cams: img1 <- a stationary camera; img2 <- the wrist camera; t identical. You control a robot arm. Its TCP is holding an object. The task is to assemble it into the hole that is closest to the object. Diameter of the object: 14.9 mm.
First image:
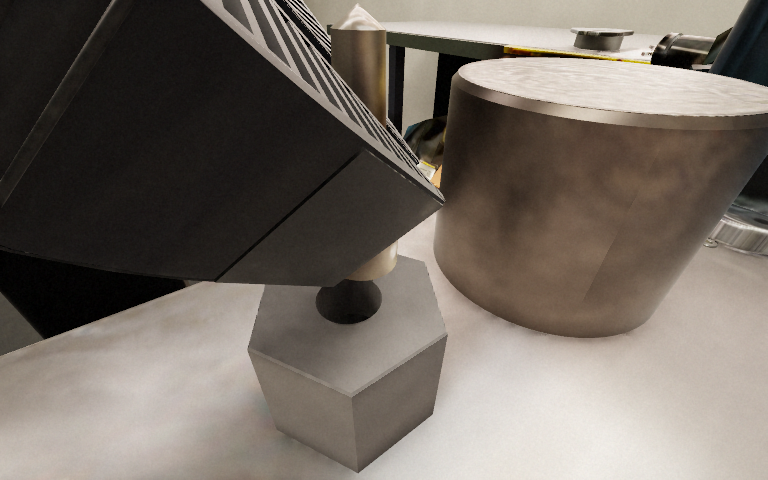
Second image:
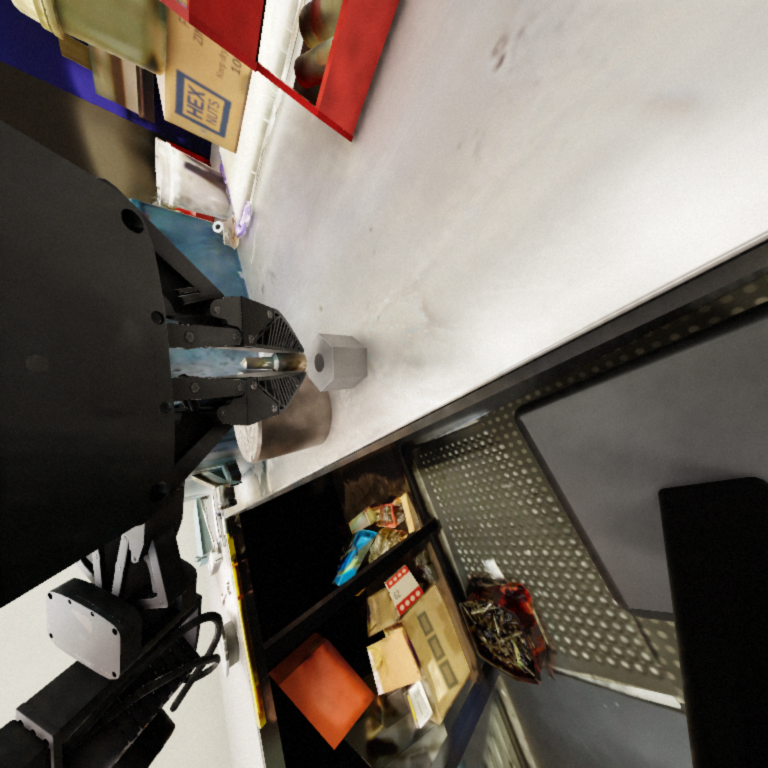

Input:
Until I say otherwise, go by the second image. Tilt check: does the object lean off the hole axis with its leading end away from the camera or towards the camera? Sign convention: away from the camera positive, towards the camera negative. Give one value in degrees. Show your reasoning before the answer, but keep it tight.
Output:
If it were straight, the object would be seen about 64° from end-on
It's seen about 65° from end-on
Its rear end leans 65 - 64 = 1° away from the camera, so its leading end points towards the camera
Answer: -1
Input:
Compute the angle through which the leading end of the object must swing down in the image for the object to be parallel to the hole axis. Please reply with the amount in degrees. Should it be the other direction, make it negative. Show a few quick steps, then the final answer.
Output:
Leading end at (302, 362)
30 mm back along its center line: (263, 363)
If it were straight, that would be at (263, 362)
The difference has a component of 0.4 px down in the image
At about 1.39 px/mm, that's 0.4 / 1.39 = 0.3 mm
Its rear end leans asin(0.3 / 30) = 1° that way, so its leading end points up in the image
Answer: +1
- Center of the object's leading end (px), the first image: (362, 257)
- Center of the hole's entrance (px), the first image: (349, 298)
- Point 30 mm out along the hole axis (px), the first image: (340, 183)
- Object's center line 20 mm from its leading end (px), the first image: (360, 170)
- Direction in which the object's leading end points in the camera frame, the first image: [-0.02, 0.82, 0.57]
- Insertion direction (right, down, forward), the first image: [-0.01, 0.81, 0.58]
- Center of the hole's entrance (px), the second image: (319, 362)
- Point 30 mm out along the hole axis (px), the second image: (282, 363)
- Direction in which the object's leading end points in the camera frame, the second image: [0.73, -0.08, 0.68]
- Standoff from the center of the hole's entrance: 12.7 mm
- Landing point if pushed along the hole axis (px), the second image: (316, 362)
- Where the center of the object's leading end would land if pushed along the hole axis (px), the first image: (363, 299)
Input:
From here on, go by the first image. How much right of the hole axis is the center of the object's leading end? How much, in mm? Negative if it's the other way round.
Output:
+3.5
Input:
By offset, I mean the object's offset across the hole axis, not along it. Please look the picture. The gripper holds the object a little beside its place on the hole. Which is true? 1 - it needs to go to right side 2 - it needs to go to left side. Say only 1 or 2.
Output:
2
